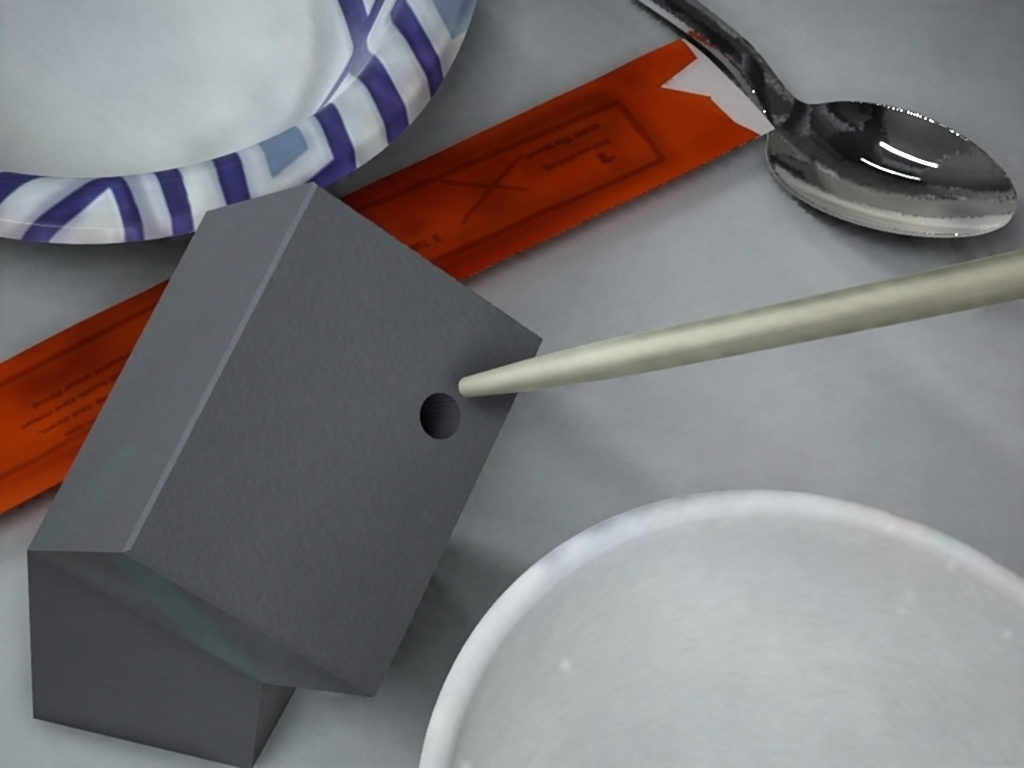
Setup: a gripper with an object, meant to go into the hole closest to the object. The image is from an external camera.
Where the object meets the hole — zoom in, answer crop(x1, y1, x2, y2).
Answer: crop(390, 290, 570, 470)
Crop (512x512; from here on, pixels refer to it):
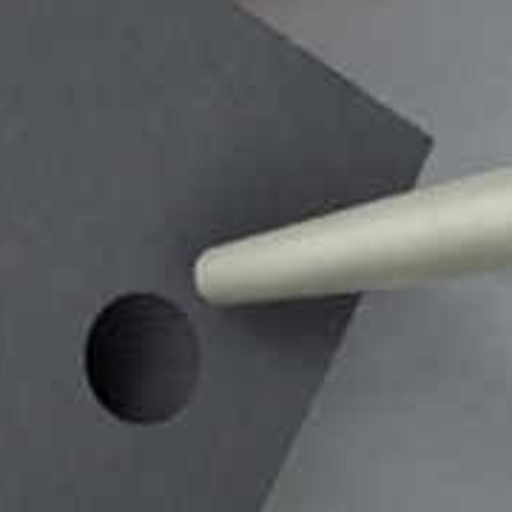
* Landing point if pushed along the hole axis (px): (161, 283)
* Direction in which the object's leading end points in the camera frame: [-0.59, 0.13, 0.80]

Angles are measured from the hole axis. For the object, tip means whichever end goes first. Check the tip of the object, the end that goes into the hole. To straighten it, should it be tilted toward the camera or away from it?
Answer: Away from it

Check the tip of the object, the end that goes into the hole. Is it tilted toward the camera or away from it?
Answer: Toward the camera
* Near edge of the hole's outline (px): (84, 364)

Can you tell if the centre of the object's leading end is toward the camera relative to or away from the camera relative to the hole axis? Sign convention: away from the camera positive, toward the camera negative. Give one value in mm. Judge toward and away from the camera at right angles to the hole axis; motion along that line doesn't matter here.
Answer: 1.4

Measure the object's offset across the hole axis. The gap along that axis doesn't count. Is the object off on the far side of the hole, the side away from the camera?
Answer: Yes
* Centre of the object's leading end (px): (213, 278)

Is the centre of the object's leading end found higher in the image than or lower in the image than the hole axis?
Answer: Higher

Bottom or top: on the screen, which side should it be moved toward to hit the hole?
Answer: bottom
